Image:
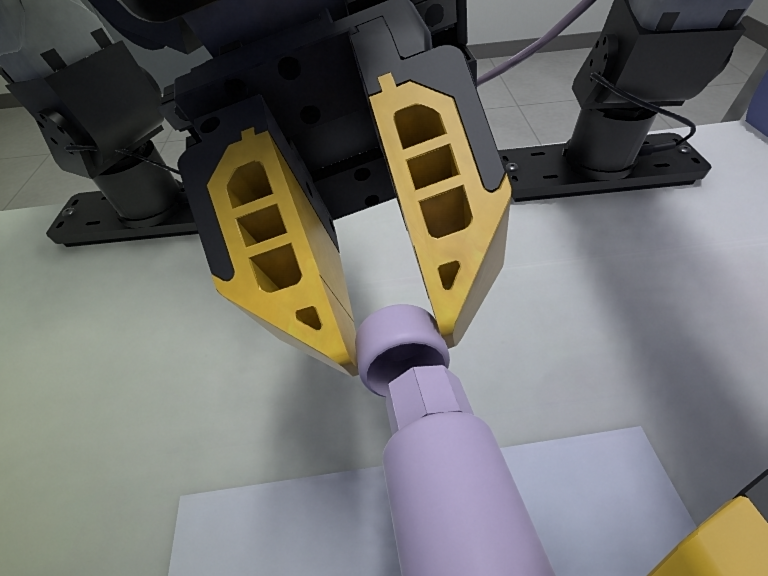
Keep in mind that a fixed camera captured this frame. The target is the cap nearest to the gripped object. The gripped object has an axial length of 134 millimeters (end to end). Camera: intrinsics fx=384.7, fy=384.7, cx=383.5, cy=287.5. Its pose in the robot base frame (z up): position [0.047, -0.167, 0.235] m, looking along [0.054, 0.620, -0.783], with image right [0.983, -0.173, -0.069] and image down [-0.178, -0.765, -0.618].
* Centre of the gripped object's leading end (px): (422,391)
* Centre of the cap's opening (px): (406,371)
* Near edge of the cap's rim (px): (398,344)
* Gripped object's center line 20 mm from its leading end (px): (449,481)
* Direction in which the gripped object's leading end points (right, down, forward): [-0.17, -0.58, 0.79]
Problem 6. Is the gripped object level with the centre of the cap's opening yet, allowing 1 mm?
No
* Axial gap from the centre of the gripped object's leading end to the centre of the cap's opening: 5.9 mm
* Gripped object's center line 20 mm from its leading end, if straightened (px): (448,481)
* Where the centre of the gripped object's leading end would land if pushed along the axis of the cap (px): (416,370)
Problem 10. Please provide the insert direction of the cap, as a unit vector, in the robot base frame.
[0.00, 0.97, -0.25]
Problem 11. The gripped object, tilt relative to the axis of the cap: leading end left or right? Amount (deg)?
Left, 1 deg
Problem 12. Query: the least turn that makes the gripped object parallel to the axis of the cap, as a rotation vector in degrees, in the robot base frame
[0, 0, -1]
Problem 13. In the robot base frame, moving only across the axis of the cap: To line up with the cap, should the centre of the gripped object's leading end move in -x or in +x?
-x
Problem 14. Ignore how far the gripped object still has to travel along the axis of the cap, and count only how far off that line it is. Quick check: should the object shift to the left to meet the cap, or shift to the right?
It should shift to the left.
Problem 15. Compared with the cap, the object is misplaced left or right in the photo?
Right
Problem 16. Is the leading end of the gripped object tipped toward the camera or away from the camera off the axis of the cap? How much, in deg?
0 deg
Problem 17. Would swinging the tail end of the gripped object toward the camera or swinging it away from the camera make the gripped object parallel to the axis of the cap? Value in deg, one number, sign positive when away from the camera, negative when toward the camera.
0
